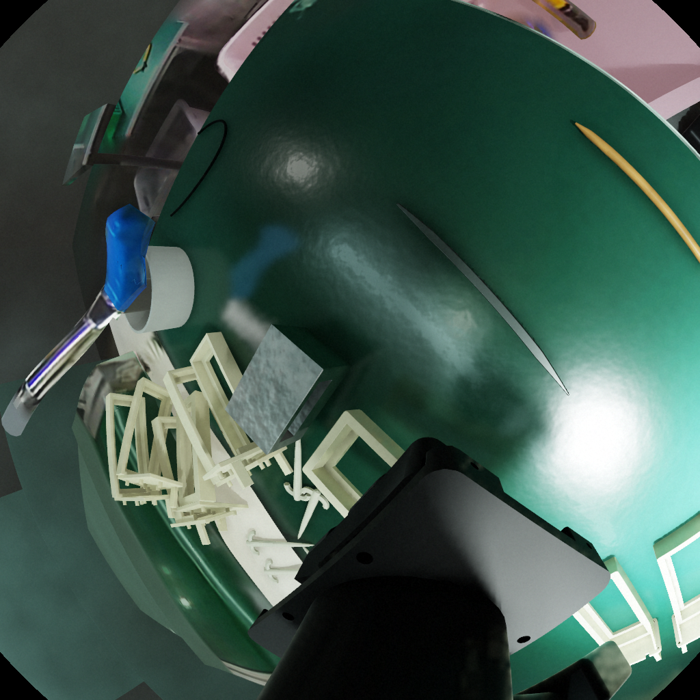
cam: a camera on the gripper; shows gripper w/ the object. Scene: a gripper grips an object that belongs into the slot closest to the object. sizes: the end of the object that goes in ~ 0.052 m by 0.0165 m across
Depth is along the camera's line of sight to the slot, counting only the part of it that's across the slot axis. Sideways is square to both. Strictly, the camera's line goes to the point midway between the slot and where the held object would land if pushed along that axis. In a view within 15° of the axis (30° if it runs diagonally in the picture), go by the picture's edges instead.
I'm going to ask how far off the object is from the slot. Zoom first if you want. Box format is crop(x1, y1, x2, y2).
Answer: crop(210, 310, 410, 510)
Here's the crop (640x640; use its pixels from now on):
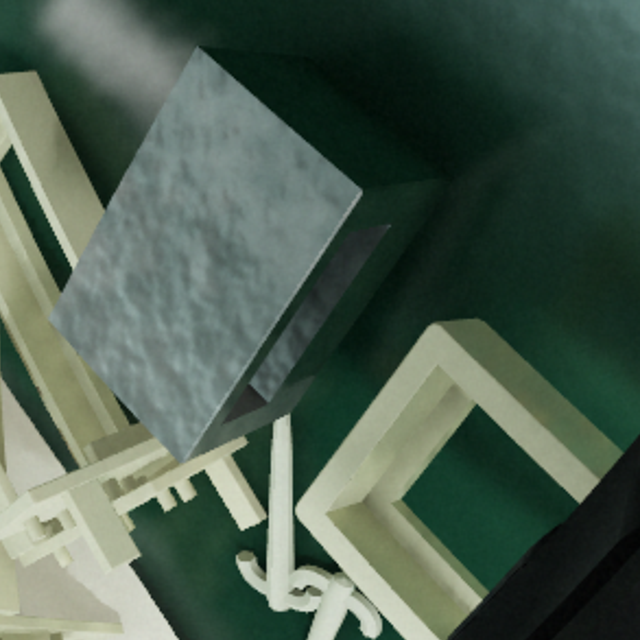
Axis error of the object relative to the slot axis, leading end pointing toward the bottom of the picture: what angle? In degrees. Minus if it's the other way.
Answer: -4
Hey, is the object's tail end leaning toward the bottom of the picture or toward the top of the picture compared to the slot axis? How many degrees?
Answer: down, 4°
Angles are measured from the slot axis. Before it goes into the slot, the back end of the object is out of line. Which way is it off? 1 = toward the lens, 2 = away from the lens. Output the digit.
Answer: 1
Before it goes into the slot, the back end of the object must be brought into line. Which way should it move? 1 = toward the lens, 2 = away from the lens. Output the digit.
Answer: 2
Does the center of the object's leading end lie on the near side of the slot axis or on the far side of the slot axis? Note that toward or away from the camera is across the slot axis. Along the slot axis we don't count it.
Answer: near side
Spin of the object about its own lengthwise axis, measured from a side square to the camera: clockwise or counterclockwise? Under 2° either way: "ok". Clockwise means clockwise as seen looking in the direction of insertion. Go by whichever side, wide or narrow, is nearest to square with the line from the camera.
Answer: counterclockwise
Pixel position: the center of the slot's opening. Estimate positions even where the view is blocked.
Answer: (304,326)
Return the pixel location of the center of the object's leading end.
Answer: (382,415)
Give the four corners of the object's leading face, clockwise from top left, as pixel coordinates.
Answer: (432,318), (477,314), (340,495), (291,509)
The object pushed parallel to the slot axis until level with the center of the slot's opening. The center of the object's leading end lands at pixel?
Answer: (286,326)
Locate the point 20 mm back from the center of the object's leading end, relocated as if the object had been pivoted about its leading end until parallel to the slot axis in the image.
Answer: (459,483)
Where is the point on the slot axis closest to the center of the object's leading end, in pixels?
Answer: (397,411)
